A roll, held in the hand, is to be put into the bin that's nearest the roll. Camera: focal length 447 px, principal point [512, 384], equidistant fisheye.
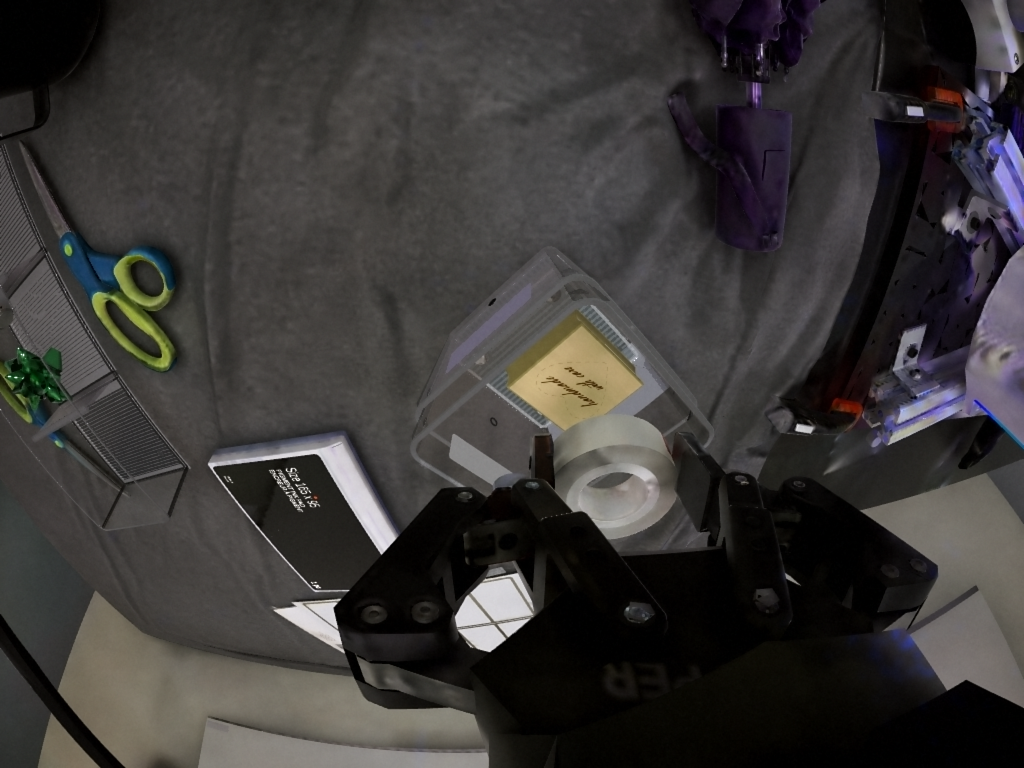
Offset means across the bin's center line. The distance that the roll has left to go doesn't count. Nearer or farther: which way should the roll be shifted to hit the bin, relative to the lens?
Nearer

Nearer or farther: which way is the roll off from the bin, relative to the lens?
Farther

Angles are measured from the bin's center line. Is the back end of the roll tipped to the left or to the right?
left

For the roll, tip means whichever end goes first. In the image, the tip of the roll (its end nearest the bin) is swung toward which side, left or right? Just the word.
right

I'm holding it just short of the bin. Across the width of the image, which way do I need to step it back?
To the left.

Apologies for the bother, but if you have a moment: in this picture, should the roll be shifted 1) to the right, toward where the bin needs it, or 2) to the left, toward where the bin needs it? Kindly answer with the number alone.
2

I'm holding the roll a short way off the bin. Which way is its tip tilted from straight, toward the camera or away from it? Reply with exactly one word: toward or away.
away

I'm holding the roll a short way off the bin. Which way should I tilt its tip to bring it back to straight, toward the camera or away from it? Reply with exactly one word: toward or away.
toward

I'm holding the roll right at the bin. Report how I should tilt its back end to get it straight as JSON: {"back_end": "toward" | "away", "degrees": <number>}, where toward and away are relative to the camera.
{"back_end": "away", "degrees": 5}
